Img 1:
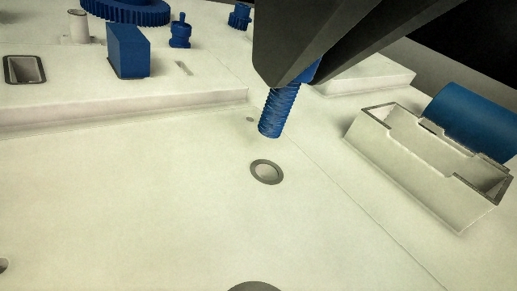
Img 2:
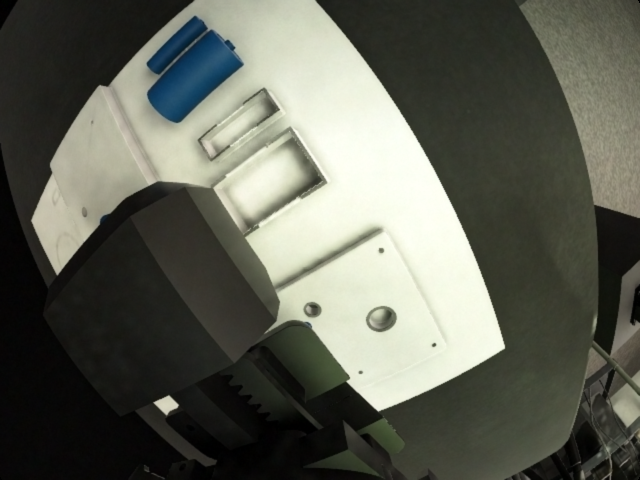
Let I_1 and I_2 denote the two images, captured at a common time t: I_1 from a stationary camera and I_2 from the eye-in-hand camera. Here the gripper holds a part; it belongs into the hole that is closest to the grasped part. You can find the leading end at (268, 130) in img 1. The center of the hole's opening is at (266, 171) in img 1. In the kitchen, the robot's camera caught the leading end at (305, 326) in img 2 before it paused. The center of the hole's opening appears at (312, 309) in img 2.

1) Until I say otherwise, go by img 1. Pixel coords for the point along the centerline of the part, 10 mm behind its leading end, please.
(278, 104)

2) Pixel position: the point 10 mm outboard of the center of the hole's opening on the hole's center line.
(275, 150)

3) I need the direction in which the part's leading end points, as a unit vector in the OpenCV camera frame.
[-0.28, 0.77, 0.58]

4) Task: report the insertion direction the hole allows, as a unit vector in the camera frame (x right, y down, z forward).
[-0.28, 0.75, 0.60]

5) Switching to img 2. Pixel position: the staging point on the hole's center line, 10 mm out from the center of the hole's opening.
(310, 317)

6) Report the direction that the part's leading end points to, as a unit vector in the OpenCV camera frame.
[0.11, -0.27, 0.96]

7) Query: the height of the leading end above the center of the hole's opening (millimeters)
15.4

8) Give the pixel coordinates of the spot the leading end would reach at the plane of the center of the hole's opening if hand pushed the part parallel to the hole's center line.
(308, 314)

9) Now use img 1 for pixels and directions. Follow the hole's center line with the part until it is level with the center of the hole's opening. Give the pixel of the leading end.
(255, 164)

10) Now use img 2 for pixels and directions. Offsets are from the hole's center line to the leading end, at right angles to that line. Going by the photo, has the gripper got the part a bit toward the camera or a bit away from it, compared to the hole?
A bit away from the camera, 4.4 mm.

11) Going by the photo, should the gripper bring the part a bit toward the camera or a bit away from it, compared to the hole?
A bit toward the camera, 4.4 mm.
